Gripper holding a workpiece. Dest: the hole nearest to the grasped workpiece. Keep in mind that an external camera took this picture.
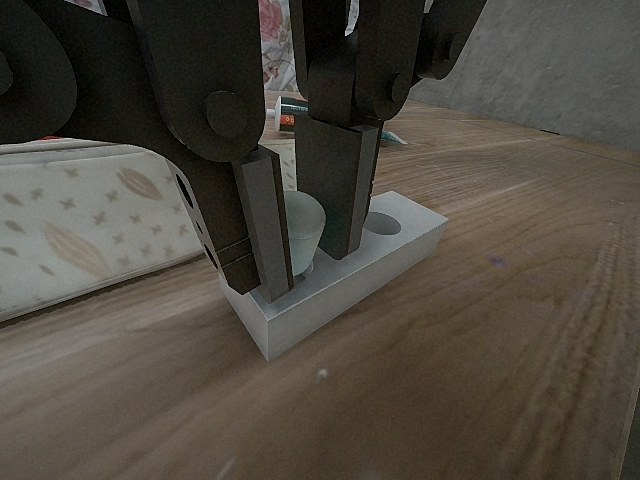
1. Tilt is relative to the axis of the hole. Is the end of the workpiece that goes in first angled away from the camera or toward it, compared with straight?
away
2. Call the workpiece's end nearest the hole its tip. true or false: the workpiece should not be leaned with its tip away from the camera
true
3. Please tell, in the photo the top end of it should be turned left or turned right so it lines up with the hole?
left
